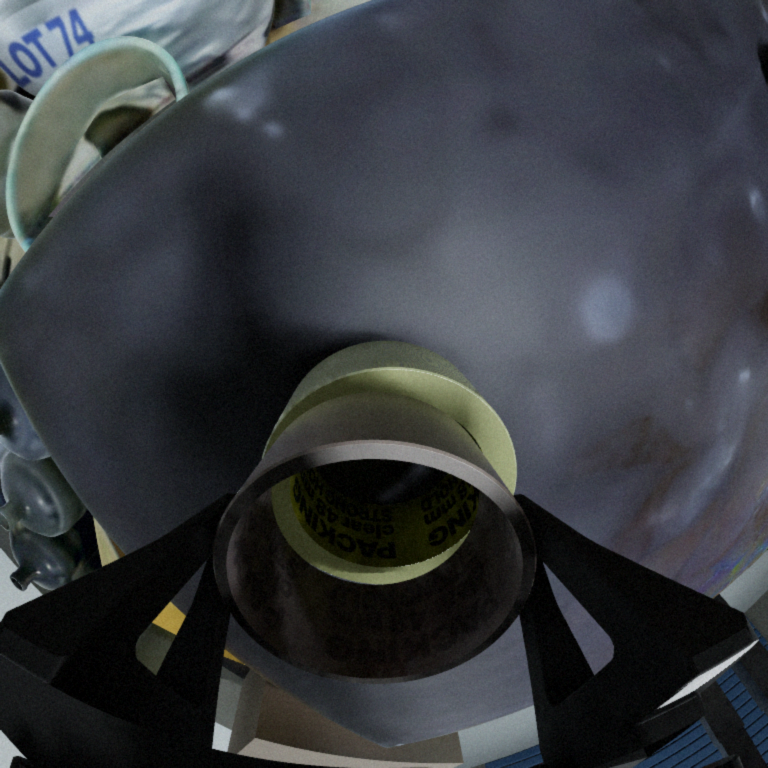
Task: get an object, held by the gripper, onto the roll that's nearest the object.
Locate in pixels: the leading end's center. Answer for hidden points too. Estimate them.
(375, 505)
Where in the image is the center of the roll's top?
(390, 496)
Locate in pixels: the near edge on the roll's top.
(382, 366)
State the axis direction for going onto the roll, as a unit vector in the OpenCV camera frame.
[-0.04, -0.30, 0.95]
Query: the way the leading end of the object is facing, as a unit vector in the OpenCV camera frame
[-0.02, -0.19, 0.98]
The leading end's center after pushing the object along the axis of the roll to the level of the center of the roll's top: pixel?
(374, 495)
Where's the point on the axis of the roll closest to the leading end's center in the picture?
(391, 506)
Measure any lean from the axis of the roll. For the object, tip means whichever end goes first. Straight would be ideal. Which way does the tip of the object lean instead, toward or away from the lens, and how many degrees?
Away from the lens, 6°
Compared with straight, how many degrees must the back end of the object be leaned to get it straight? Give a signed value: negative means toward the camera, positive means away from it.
+6°
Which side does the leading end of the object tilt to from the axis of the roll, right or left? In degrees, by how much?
1 deg right
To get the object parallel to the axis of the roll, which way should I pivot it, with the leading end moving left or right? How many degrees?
1 deg left
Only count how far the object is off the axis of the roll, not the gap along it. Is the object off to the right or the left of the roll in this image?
The left
